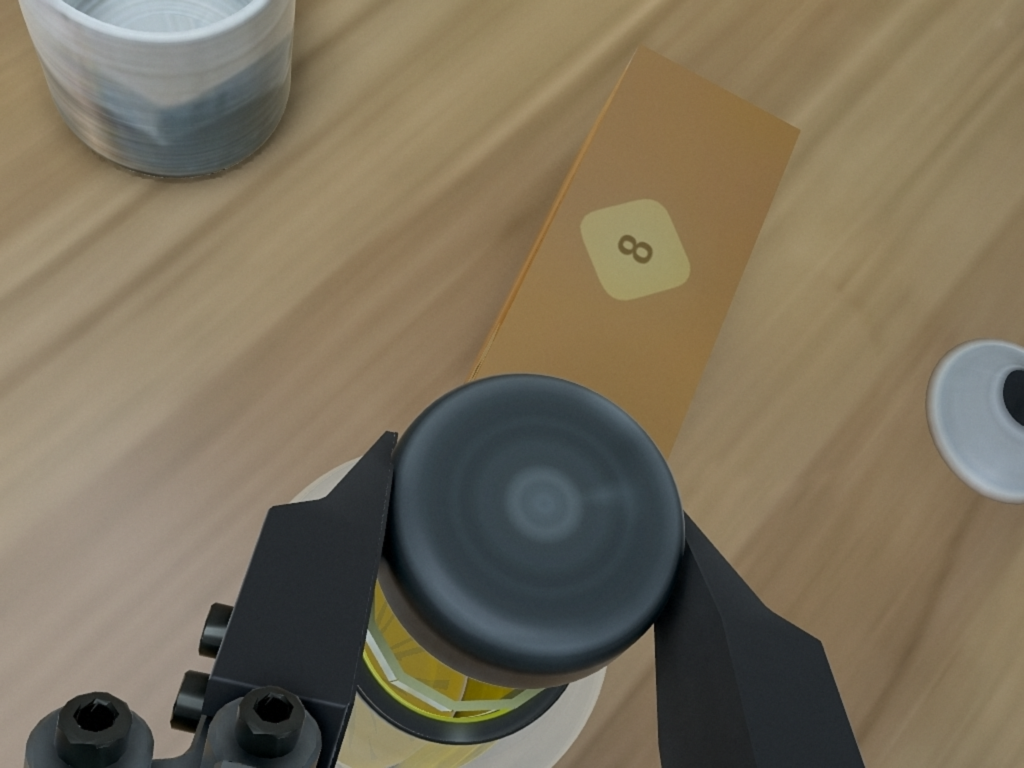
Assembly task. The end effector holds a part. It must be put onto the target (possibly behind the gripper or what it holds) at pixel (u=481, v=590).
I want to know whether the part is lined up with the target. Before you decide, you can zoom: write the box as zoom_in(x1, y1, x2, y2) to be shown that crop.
zoom_in(250, 228, 790, 768)
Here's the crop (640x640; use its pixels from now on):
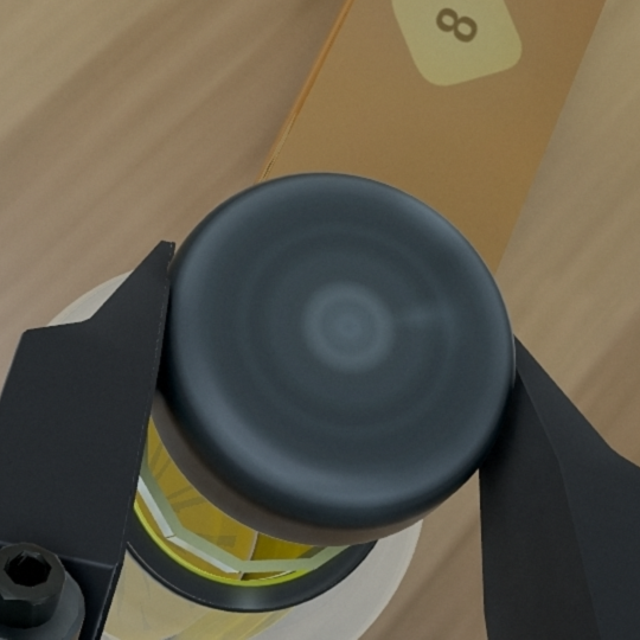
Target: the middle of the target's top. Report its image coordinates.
(273, 429)
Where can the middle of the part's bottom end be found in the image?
(319, 367)
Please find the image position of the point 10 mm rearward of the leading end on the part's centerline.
(340, 337)
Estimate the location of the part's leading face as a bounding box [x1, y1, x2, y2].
[141, 207, 487, 548]
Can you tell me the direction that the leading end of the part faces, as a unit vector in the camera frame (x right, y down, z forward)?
[-0.23, 0.44, 0.87]
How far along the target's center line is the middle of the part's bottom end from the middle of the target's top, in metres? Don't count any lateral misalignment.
Hard to tell when looking along the axis: roughly 0.0140 to 0.0310 m. A look from the side would help.
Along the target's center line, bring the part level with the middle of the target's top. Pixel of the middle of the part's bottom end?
(288, 387)
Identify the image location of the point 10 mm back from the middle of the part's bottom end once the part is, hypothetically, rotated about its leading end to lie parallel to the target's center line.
(339, 352)
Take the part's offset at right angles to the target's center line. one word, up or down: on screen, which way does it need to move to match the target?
down
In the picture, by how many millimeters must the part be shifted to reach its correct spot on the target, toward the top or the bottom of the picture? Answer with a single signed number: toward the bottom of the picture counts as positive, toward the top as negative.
+5.4 mm
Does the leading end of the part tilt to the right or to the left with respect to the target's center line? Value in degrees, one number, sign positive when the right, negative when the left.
-1
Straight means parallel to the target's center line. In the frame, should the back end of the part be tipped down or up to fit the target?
down
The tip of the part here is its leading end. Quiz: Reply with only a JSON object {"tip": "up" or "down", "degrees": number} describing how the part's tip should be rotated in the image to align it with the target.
{"tip": "up", "degrees": 10}
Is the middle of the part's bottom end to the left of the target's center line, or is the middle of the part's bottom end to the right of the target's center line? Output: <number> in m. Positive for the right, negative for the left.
0.0019
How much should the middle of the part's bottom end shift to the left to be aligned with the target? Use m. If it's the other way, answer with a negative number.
0.0019
